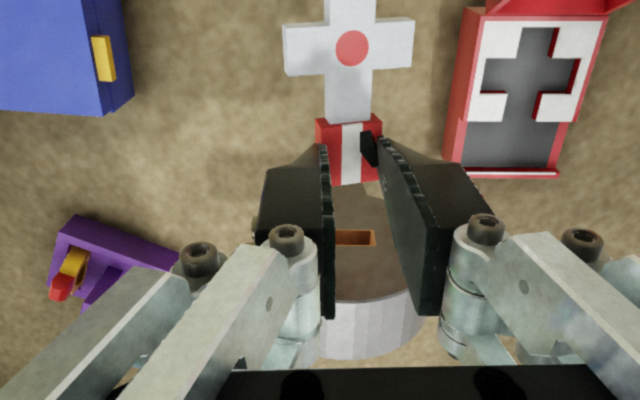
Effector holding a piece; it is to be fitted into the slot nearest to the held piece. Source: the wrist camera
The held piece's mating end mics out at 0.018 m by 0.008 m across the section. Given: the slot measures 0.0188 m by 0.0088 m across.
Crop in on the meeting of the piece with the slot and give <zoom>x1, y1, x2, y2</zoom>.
<zoom>160, 0, 540, 380</zoom>
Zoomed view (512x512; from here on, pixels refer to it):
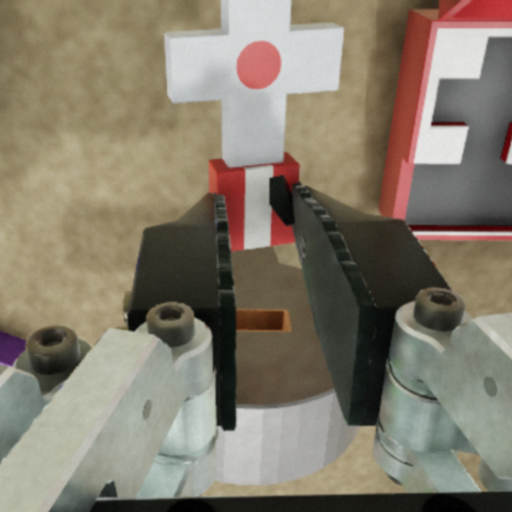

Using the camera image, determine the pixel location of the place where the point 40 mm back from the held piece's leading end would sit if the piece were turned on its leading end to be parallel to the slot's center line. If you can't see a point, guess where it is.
(258, 57)

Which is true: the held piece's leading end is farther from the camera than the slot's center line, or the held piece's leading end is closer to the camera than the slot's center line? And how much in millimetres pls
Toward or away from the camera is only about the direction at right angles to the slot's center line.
closer, 7.5 mm

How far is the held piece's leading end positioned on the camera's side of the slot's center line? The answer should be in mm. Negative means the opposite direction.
7.5

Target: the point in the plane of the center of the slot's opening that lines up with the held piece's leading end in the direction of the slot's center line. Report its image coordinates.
(248, 337)

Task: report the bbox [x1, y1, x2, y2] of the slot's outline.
[213, 310, 286, 330]

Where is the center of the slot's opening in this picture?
(249, 319)

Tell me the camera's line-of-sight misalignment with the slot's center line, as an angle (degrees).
54.6°

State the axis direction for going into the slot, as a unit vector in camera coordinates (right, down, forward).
[0.00, 0.86, 0.51]

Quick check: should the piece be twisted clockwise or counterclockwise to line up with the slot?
clockwise

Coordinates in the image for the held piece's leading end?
(251, 240)

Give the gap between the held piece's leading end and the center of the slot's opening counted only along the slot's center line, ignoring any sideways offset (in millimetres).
27.6 mm

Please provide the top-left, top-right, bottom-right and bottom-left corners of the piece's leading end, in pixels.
(209, 237), (283, 227), (295, 243), (217, 253)

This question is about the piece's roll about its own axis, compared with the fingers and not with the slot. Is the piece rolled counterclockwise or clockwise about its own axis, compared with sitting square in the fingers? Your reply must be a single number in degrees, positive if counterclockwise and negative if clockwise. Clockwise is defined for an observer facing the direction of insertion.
14.1

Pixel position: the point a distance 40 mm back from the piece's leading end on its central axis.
(256, 57)

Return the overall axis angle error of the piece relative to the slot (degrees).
1.2°
